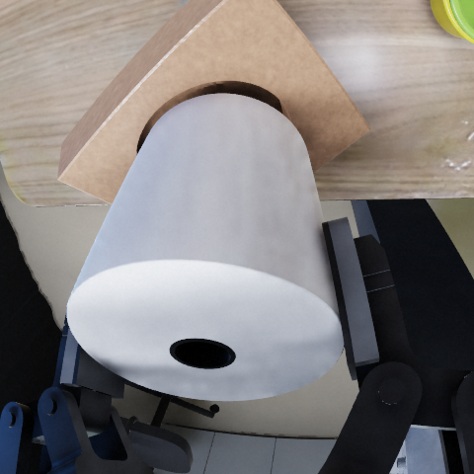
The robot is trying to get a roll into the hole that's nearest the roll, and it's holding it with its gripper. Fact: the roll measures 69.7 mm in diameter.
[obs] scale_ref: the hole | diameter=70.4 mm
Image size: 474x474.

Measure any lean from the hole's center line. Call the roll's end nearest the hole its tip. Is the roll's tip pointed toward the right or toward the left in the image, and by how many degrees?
Toward the right, 15°
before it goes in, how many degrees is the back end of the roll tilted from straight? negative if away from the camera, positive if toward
+16°
